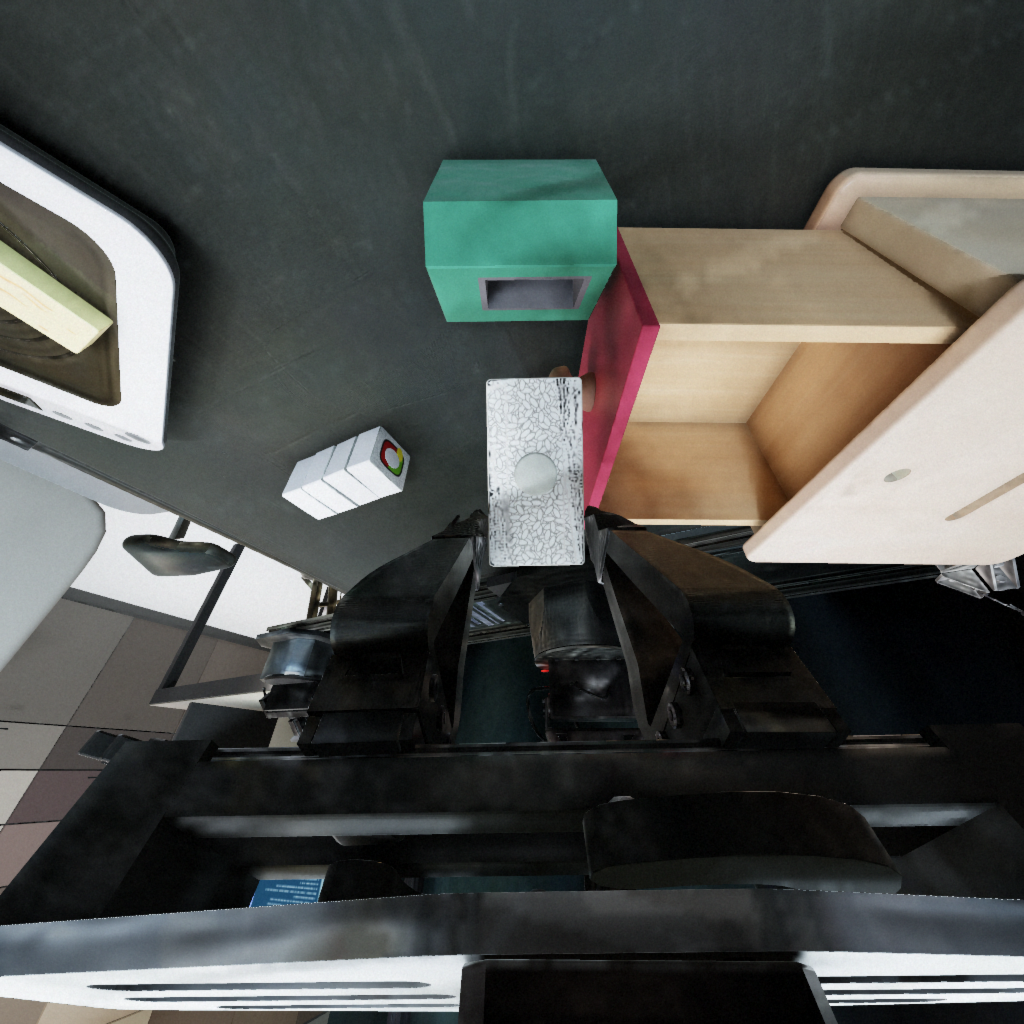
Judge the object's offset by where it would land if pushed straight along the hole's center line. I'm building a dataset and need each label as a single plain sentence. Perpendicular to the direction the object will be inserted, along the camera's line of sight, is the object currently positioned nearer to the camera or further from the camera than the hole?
It is positioned nearer to the camera.
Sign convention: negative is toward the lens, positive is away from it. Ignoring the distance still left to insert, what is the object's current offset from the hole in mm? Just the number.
-2.4
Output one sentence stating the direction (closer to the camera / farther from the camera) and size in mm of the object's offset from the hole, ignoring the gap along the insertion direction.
The object is 2.4 mm closer to the camera.
